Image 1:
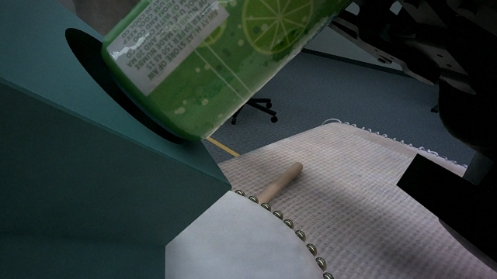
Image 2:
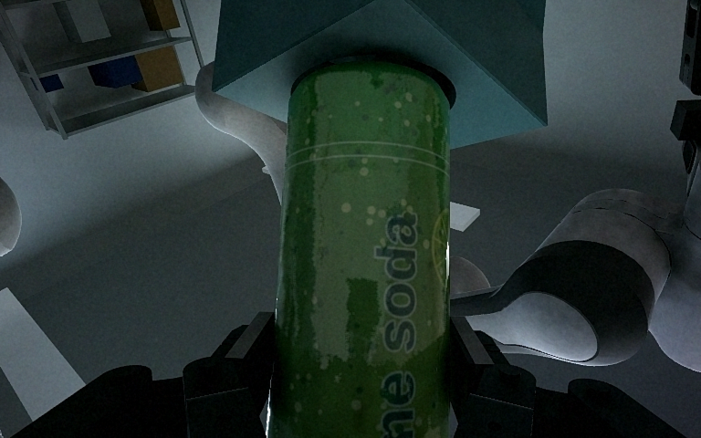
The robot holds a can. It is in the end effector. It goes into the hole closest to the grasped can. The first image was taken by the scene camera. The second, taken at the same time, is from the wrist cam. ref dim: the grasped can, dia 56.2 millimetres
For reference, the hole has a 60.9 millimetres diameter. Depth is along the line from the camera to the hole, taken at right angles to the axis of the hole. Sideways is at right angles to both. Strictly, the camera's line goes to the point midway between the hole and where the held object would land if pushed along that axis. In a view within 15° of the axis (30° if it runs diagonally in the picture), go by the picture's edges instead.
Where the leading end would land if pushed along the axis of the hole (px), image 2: (369,91)

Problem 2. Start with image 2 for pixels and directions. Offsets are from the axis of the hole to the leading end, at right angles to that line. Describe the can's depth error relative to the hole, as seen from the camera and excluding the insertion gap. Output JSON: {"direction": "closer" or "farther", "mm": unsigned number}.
{"direction": "closer", "mm": 7.6}

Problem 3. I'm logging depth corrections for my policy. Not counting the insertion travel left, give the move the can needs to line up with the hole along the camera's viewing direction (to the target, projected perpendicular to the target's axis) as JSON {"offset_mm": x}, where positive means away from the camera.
{"offset_mm": 7.6}
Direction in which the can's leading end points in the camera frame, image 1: [-0.73, 0.68, 0.10]

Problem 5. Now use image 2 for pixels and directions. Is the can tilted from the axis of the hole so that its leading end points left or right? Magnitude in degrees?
0.2° right
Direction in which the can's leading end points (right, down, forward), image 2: [0.04, -0.98, 0.18]
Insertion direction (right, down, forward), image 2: [0.04, -0.98, 0.20]
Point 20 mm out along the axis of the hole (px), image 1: (169,54)

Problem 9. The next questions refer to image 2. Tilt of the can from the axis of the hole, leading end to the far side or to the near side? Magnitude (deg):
1.2° to the near side
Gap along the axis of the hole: 1.1 mm
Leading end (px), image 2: (369,94)
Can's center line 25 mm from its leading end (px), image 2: (366,161)
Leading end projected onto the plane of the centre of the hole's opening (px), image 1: (148,100)
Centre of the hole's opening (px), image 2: (372,101)
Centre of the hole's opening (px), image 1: (133,87)
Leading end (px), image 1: (150,99)
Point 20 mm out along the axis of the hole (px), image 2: (371,152)
